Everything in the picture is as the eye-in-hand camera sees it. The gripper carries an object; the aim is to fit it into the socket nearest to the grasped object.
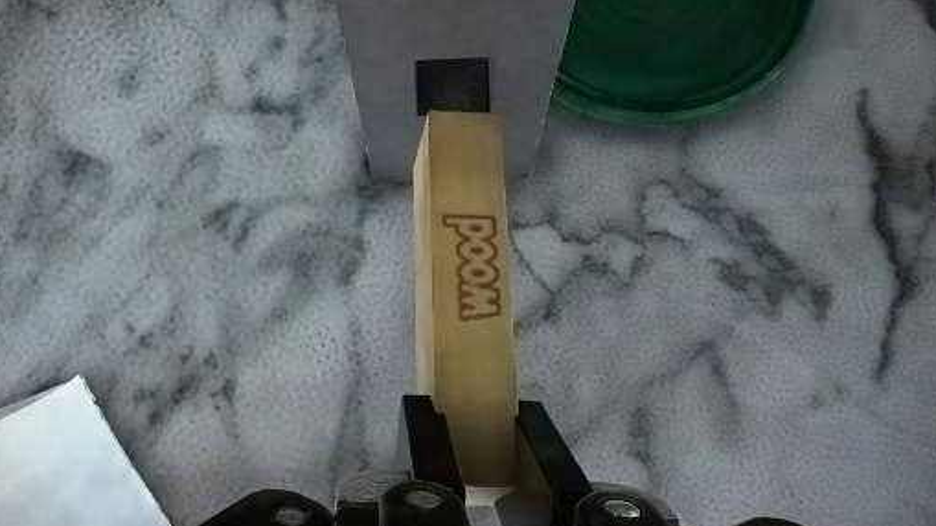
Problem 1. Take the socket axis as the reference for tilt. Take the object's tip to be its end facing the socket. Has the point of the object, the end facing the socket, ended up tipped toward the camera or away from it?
Away from it
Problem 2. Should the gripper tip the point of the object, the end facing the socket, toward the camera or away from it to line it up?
Toward the camera
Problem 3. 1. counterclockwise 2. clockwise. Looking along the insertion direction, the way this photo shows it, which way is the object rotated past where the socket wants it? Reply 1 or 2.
2
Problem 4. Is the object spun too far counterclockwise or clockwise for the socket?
Clockwise
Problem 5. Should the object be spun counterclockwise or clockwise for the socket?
Counterclockwise
